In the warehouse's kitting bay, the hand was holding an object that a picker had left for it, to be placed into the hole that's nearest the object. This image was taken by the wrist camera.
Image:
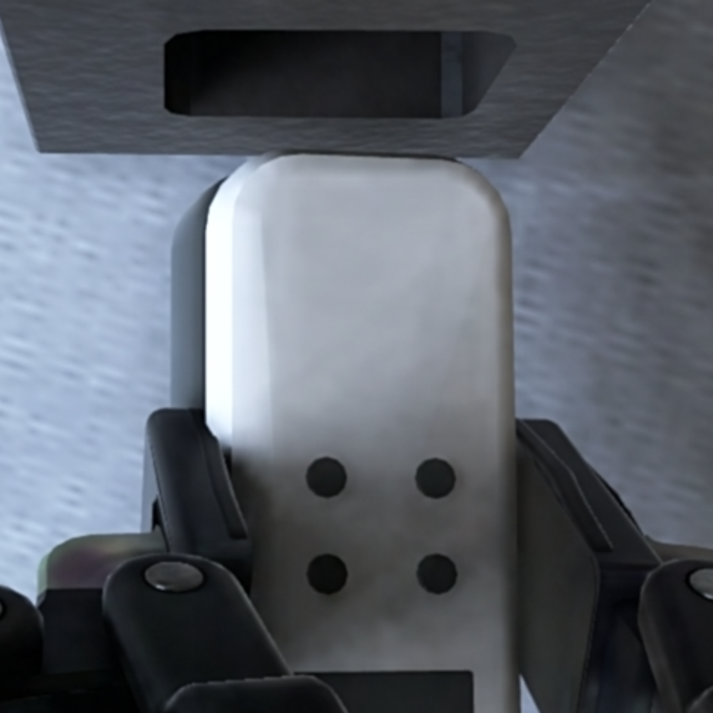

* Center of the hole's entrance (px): x=327, y=77
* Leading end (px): x=333, y=168
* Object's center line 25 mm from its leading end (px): x=335, y=382
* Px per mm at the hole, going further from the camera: 3.1
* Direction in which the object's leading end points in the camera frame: [0.01, -1.00, 0.09]
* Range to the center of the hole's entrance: 16.3 cm
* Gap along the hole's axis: 5 mm
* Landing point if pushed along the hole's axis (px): x=333, y=123
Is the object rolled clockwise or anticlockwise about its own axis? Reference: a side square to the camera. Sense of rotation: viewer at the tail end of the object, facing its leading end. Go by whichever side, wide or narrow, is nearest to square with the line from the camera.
Clockwise
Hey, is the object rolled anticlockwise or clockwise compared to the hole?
Clockwise
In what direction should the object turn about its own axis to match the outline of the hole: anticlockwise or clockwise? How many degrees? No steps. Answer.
13 degrees anticlockwise
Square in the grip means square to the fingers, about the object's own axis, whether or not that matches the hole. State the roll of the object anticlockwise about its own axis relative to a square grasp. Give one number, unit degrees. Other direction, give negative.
-9
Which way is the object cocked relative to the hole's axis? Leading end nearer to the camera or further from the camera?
Nearer
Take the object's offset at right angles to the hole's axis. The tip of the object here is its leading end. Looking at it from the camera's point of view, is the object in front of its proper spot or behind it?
behind
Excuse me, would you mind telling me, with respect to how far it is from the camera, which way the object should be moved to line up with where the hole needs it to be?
Nearer the camera
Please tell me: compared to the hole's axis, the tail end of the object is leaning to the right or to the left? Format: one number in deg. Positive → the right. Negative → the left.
1
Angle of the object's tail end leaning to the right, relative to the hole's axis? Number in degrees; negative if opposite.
1
